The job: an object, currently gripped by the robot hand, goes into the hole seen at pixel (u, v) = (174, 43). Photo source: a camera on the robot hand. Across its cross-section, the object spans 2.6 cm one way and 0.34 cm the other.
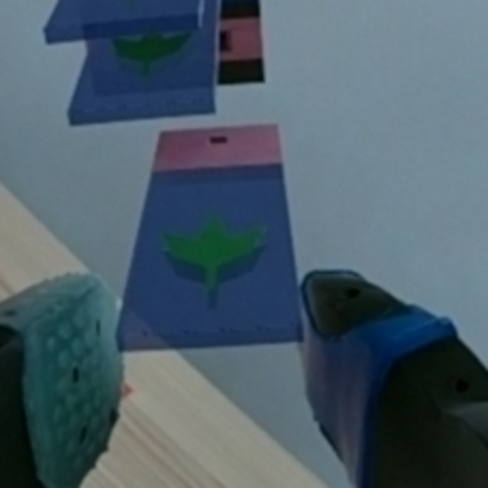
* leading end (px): [219, 133]
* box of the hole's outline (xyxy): [120, 31, 229, 56]
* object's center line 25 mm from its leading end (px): [216, 181]
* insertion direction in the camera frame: [-0.06, -0.65, 0.76]
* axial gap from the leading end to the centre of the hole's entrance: 30 mm
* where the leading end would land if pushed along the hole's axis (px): [222, 70]
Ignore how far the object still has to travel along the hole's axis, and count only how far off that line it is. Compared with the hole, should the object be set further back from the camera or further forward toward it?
Further forward
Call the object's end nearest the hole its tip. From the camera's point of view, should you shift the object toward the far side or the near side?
The near side
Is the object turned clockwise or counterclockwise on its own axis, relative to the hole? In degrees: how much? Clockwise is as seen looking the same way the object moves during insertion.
0.2° clockwise
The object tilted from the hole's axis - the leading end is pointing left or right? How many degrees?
1.0° right
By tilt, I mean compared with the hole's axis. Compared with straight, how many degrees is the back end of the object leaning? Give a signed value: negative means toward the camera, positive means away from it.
-11.1°
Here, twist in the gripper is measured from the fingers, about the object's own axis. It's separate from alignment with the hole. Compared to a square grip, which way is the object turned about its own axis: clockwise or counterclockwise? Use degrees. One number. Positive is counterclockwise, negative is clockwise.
0.3
